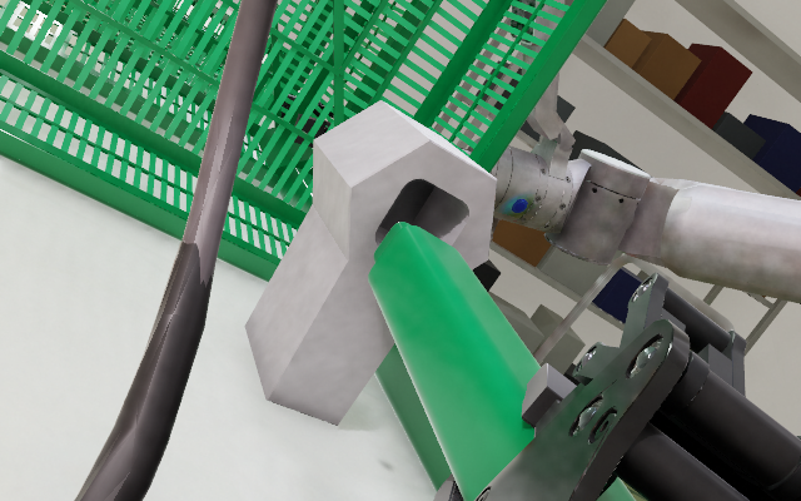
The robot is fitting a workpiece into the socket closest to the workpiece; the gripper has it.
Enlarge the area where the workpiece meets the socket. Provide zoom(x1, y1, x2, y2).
zoom(240, 170, 520, 450)
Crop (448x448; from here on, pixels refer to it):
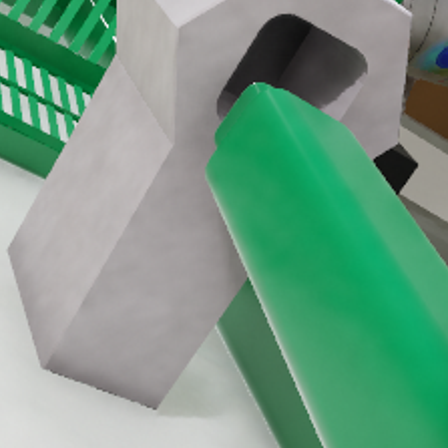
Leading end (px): (262, 127)
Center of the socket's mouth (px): (293, 88)
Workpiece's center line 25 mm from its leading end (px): (295, 184)
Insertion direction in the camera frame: [-0.30, -0.39, 0.87]
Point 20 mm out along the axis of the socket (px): (328, 128)
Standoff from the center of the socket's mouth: 5.8 mm
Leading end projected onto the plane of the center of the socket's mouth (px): (253, 116)
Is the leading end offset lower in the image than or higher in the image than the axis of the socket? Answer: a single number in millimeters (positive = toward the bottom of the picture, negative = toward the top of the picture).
4.9
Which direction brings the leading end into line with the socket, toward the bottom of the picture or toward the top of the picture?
Up
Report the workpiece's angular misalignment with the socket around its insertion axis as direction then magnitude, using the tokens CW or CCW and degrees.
CW 2.0
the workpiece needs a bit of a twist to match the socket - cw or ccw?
ccw
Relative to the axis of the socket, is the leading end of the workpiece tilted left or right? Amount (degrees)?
4.6 degrees right
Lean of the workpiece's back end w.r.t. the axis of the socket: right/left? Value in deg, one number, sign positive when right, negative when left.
-4.6
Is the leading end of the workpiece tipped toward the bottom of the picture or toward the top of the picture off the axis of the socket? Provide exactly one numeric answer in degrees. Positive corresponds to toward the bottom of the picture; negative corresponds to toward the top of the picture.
-0.5
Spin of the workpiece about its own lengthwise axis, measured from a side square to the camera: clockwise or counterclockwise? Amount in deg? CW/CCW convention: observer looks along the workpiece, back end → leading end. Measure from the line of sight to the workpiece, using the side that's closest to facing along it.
27.4 degrees counterclockwise
